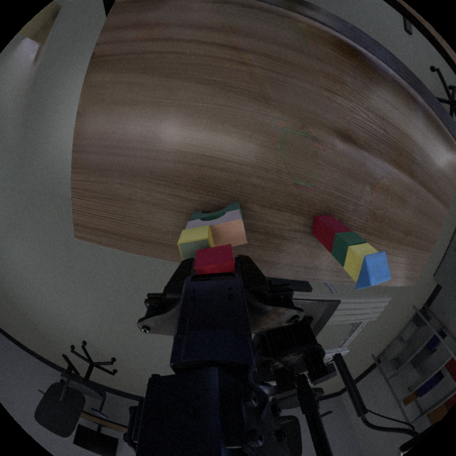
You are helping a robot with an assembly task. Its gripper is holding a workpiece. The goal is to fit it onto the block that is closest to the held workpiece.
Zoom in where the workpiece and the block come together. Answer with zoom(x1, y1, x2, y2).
zoom(130, 200, 270, 340)
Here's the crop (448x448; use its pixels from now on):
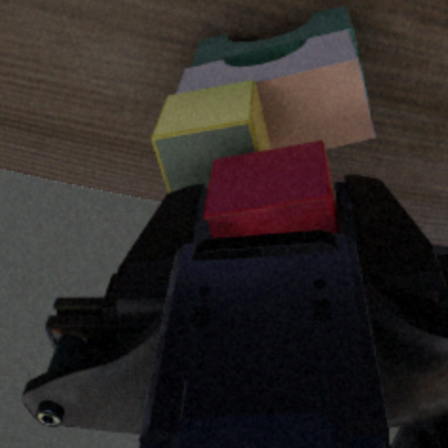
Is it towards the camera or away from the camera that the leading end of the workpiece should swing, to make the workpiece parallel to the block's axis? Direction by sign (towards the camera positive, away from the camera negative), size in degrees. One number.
2
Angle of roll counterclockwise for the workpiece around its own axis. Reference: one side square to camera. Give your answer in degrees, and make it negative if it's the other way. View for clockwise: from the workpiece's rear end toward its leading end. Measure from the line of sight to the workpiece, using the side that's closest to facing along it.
11
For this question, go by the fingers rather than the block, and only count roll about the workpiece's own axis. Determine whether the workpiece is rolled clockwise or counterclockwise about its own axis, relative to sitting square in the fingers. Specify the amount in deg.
counterclockwise, 6°
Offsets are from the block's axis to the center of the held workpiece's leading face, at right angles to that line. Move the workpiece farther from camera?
No
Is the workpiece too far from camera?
Yes
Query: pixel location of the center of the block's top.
[212, 174]
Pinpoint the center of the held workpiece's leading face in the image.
[278, 193]
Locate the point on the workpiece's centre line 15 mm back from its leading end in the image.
[278, 222]
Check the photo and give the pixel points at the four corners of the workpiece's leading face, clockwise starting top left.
[212, 158], [323, 138], [339, 225], [236, 242]
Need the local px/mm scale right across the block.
3.5
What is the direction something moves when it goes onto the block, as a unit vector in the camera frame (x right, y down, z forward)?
[-0.05, -0.39, 0.92]
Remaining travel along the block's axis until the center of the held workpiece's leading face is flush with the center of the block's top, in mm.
5.2 mm
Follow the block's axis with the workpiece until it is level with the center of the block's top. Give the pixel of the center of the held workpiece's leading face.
[278, 183]
